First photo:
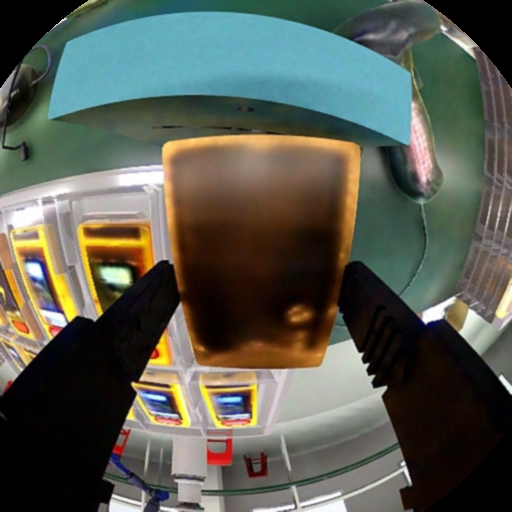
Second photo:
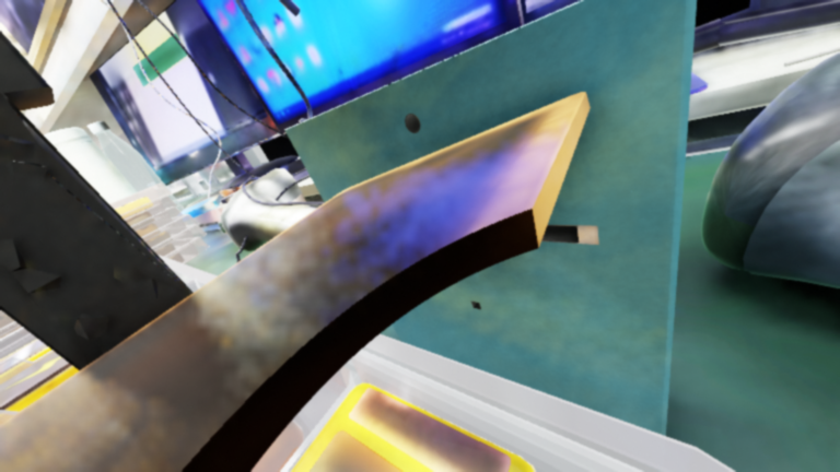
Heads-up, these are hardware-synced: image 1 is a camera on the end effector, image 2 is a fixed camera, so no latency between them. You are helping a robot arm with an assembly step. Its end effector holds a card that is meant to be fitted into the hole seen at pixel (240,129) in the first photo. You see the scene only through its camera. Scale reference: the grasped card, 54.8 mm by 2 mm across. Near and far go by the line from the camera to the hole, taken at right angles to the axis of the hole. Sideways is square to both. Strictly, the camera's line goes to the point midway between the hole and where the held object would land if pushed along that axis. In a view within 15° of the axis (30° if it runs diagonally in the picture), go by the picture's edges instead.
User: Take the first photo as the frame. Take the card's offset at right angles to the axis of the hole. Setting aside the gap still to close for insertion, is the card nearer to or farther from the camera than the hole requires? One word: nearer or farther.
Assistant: nearer

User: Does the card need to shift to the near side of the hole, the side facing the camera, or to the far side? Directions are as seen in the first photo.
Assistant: far

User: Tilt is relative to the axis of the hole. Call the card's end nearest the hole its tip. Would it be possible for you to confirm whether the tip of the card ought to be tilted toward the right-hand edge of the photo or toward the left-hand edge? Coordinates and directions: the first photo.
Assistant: It ought to be tilted toward the right-hand edge.

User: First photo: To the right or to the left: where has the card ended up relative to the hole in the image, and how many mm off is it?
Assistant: To the right, 6.5 mm

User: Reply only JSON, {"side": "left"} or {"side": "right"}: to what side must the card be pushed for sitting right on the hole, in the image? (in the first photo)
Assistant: {"side": "left"}
